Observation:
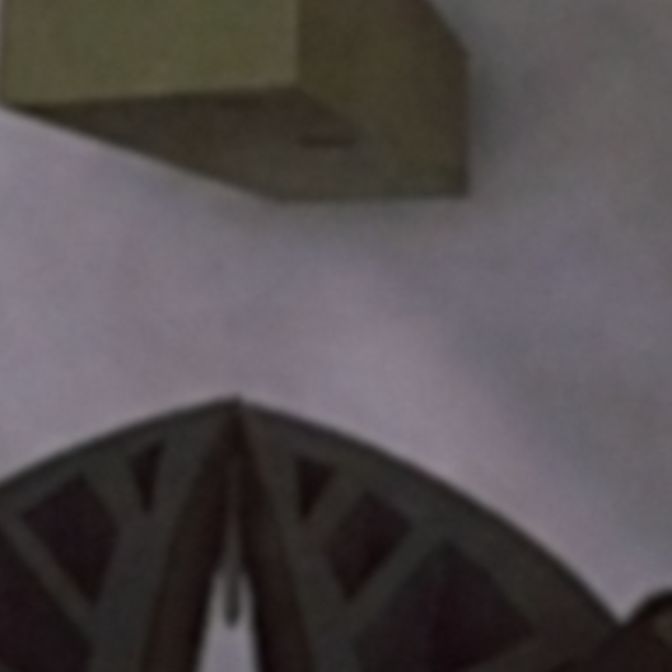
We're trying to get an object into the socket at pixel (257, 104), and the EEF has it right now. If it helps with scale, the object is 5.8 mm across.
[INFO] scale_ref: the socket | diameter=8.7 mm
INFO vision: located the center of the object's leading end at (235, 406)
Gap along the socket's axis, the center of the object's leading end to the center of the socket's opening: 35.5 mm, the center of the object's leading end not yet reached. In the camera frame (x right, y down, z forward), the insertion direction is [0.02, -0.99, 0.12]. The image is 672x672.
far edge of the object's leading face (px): (236, 405)
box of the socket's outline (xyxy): [221, 96, 293, 111]
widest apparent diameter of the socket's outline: 72 px
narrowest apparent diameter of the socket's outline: 15 px
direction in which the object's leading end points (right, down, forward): [0.02, -0.99, 0.12]
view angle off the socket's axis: 78°
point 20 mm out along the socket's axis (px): (254, 270)
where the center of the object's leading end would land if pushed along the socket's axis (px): (241, 83)
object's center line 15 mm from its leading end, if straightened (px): (233, 543)
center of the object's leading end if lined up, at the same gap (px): (252, 401)

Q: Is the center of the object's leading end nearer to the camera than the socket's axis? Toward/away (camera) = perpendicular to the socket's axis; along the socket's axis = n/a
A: yes

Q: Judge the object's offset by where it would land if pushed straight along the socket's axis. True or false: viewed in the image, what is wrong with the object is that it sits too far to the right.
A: False

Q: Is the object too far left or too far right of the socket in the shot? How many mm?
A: Left, 1.9 mm
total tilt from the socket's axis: 0°
